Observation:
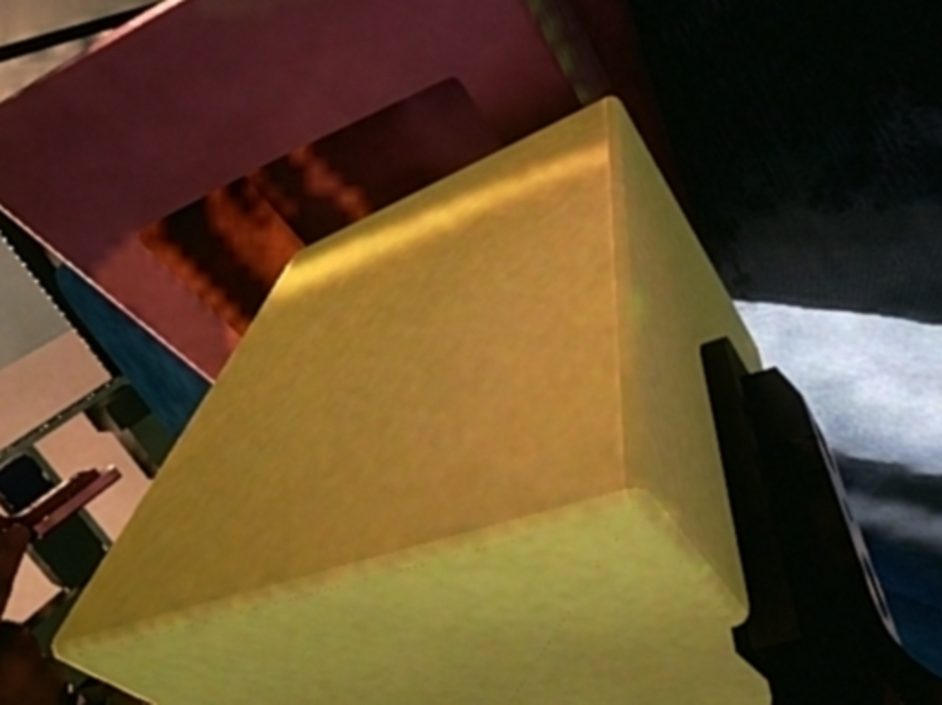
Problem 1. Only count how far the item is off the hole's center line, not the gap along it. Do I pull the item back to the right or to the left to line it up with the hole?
left

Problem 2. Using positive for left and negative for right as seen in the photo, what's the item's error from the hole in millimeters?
-29.2 mm

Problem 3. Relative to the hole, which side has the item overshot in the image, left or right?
Right

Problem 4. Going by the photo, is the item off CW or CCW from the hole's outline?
It's off 2° CCW.

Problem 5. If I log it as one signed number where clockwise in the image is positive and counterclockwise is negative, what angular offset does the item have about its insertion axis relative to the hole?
-2°

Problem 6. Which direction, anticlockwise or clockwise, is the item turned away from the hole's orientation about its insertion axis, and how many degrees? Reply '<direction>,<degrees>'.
anticlockwise,2

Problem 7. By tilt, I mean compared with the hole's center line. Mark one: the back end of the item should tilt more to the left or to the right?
right

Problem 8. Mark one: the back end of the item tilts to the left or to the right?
left
